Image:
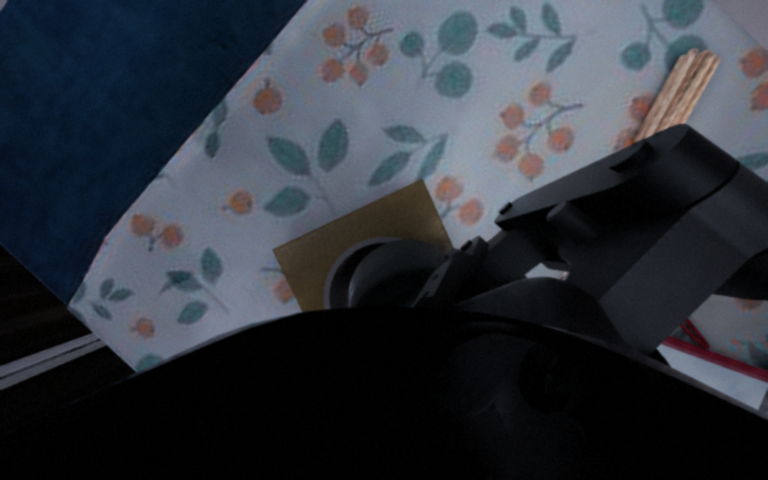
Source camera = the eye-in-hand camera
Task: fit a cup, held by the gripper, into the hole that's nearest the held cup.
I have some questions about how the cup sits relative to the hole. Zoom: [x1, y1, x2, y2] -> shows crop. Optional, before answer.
[280, 180, 530, 430]
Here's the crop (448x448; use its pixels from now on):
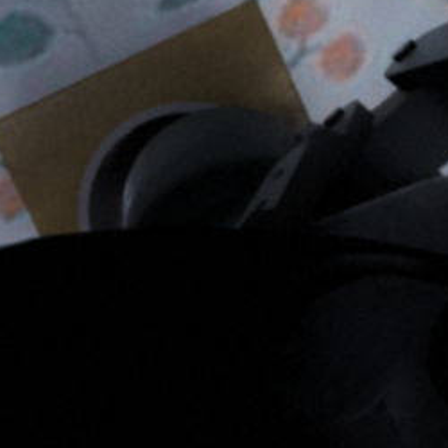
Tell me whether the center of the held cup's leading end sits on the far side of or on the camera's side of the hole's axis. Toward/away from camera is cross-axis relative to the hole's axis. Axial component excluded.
camera's side
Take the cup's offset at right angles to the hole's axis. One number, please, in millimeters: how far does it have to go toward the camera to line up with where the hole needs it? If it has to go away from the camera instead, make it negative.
-3.7 mm
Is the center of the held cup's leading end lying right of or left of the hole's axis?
right
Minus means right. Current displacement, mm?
-14.7 mm
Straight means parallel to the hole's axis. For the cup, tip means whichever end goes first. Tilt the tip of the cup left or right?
Right
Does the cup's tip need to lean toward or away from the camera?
It needs to lean away from the camera.
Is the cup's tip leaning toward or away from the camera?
It's leaning toward the camera.
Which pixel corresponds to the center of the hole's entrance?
(188, 213)
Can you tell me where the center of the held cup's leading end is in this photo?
(227, 209)
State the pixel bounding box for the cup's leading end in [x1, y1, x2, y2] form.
[122, 106, 331, 306]
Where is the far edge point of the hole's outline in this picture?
(187, 312)
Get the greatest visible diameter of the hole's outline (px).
204
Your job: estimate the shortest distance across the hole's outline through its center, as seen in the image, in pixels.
198
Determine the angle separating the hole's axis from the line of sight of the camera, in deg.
18
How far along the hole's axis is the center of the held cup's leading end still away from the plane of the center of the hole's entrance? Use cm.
0.53 cm
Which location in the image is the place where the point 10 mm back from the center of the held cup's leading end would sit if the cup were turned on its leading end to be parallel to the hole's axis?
(229, 218)
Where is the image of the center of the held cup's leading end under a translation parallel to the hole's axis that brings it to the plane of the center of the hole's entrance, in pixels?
(227, 205)
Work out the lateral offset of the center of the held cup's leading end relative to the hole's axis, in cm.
1.51
